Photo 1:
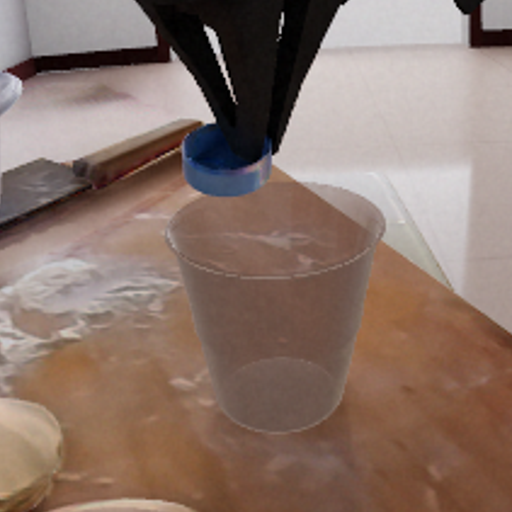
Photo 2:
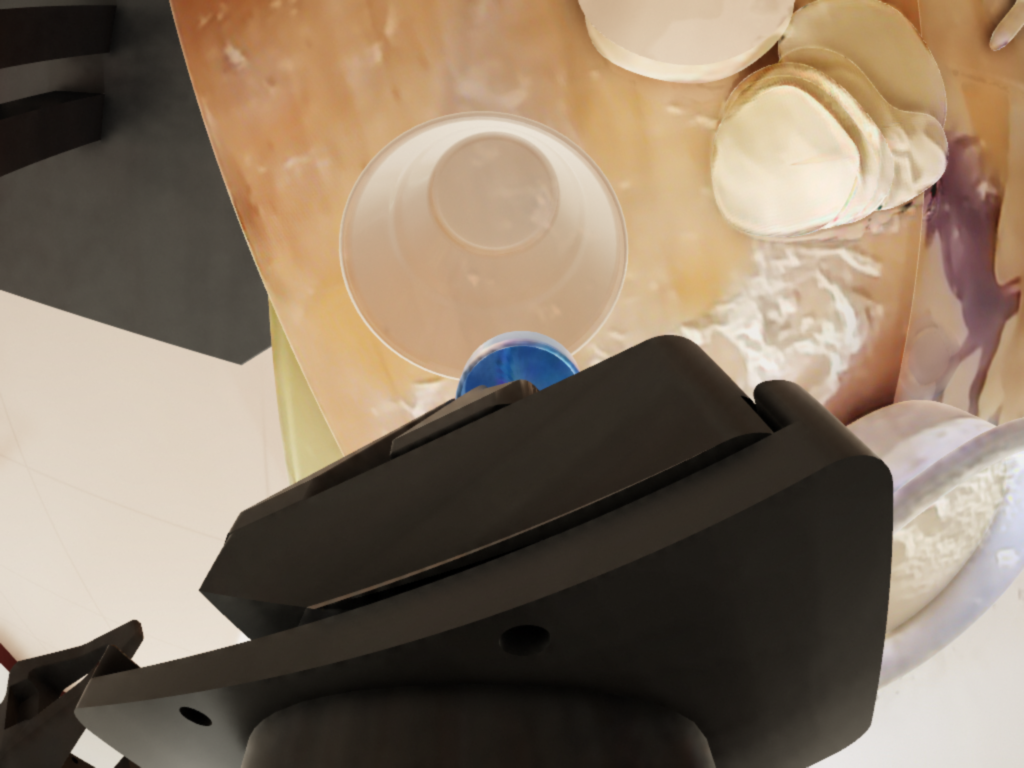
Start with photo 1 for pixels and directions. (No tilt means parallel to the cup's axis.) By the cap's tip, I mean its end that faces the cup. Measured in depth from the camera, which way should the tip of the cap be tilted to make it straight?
Toward the camera

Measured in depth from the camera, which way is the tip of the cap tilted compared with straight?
Away from the camera

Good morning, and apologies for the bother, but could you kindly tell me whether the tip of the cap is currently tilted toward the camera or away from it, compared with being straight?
Away

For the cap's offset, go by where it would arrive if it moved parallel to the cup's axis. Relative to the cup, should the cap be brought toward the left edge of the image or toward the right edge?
It should be brought toward the right edge.

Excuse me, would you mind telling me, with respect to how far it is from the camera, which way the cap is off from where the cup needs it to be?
Too far from the camera

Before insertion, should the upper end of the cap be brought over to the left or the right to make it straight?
left
